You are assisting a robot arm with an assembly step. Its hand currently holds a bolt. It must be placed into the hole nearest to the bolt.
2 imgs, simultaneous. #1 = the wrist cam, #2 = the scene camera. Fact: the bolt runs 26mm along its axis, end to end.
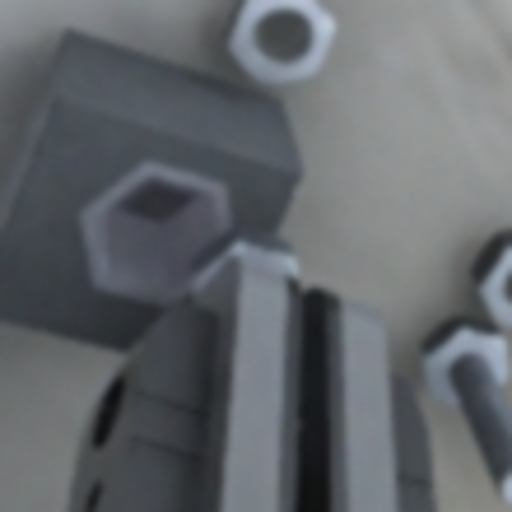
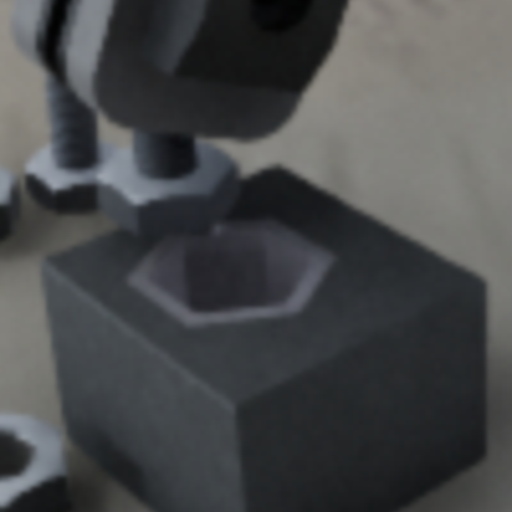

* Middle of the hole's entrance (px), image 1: (159, 235)
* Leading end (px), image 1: (242, 274)
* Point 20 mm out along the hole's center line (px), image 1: (166, 344)
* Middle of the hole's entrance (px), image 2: (231, 269)
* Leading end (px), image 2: (170, 206)
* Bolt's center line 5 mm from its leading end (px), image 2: (165, 158)
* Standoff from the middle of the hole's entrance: 1.7 mm
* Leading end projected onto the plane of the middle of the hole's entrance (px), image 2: (172, 222)
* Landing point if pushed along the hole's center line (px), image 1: (240, 266)

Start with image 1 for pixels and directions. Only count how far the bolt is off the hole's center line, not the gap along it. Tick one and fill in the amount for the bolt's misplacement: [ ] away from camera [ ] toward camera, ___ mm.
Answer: Away from camera, 5.6 mm

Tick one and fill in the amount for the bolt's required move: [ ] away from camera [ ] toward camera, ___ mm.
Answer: Toward camera, 5.6 mm
